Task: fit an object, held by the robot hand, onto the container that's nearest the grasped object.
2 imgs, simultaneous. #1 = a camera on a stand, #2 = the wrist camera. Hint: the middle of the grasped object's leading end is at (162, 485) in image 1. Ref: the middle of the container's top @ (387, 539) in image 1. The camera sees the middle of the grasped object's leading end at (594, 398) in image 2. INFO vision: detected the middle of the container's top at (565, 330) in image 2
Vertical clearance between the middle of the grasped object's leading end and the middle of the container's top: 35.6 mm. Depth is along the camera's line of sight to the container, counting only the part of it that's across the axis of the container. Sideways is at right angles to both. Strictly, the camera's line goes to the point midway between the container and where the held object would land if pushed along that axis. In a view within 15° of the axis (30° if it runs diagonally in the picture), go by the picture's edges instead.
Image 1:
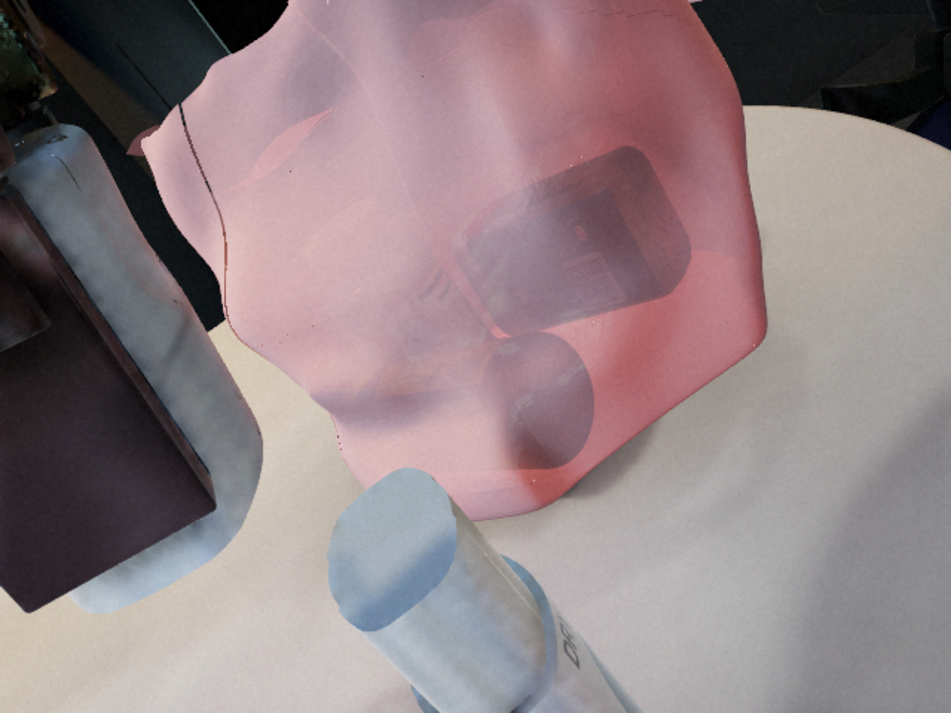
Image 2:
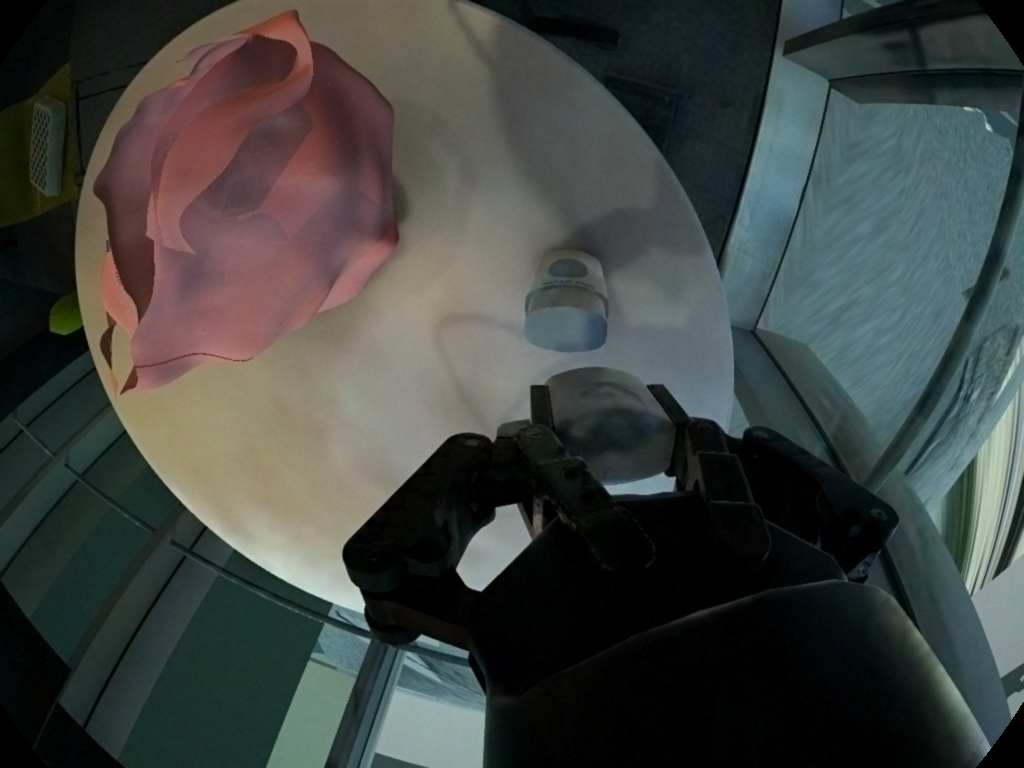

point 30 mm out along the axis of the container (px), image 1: (269, 411)
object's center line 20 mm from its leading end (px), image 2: (602, 419)
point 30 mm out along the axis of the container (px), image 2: (563, 360)
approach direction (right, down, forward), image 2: [0.14, -0.54, 0.83]
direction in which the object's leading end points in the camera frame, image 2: [0.03, -0.36, 0.93]
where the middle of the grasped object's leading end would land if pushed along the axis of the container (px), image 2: (592, 358)
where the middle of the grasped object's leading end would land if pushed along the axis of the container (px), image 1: (328, 646)
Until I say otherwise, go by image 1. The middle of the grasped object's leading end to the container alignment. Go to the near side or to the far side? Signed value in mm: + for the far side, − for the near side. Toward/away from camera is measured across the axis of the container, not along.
+10
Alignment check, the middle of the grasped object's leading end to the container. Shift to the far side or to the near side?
far side
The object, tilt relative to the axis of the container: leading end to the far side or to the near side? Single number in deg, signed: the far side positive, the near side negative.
+9
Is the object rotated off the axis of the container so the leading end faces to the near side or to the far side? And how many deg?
far side, 9°
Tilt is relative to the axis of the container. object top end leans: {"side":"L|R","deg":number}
{"side":"R","deg":10}
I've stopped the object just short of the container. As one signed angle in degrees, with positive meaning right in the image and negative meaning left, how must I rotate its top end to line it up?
-10°
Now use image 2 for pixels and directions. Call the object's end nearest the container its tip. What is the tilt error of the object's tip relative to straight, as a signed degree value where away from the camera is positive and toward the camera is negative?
+12°
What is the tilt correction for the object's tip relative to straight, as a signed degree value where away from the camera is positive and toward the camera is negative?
-12°
